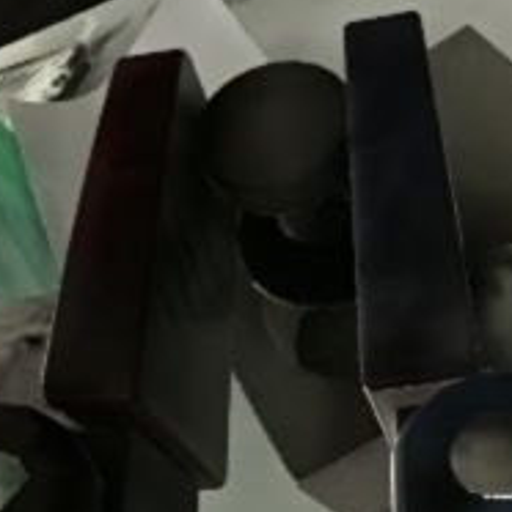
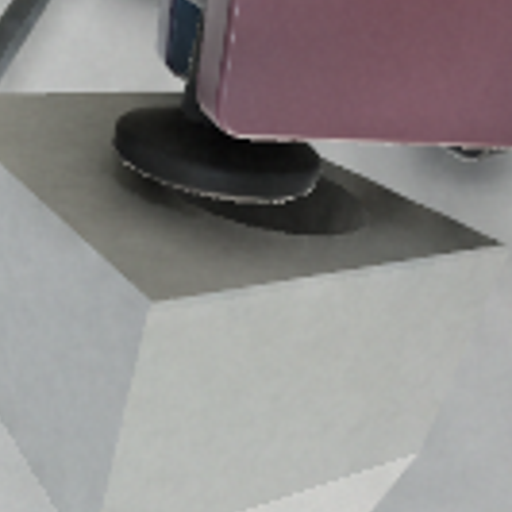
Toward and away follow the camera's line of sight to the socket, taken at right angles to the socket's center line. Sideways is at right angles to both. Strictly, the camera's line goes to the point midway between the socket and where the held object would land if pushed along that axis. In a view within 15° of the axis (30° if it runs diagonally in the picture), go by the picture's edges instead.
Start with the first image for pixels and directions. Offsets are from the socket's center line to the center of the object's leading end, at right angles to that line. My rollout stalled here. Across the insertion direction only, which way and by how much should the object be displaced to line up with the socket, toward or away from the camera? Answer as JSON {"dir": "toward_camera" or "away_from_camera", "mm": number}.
{"dir": "toward_camera", "mm": 6.6}
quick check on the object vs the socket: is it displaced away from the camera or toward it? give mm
away from the camera, 6.6 mm
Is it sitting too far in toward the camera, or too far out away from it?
Too far out away from it
